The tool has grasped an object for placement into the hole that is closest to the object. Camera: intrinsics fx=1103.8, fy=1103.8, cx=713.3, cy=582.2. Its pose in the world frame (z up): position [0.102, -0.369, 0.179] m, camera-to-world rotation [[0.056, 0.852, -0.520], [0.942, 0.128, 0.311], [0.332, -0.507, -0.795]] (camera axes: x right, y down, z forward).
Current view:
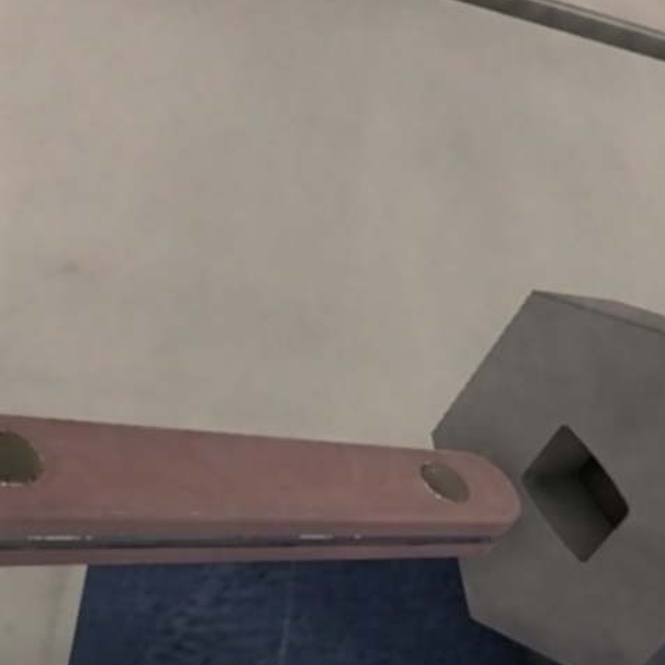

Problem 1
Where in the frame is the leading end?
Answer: (499, 504)
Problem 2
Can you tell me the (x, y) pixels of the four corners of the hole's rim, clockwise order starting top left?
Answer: (566, 418), (634, 507), (581, 568), (517, 481)
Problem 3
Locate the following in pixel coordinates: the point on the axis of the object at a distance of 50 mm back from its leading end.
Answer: (90, 493)
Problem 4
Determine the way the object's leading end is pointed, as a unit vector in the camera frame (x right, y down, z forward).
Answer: [0.58, -0.04, 0.82]
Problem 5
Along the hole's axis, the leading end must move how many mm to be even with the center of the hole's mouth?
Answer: 14.1 mm
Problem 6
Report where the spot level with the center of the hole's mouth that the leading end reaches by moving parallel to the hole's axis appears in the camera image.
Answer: (570, 496)
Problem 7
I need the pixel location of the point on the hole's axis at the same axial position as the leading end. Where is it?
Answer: (503, 501)
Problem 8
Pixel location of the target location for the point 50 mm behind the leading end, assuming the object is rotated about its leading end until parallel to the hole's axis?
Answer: (112, 549)
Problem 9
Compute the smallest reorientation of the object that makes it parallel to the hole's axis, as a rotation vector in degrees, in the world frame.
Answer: [-1, 3, 6]
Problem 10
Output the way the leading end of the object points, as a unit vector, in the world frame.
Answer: [-0.42, 0.79, -0.44]
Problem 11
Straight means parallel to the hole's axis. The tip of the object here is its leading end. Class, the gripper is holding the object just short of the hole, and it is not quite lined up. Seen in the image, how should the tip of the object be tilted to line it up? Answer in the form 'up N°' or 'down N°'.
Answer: up 6°
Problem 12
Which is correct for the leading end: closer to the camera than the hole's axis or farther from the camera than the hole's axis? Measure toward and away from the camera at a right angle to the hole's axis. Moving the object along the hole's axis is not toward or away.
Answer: farther
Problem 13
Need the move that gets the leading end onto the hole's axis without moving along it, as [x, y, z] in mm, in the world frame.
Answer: [-0.1, 0.3, 0.7]
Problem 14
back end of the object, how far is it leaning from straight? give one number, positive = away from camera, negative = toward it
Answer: +3°
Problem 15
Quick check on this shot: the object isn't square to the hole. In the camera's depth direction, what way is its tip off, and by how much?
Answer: Toward the camera, 3°
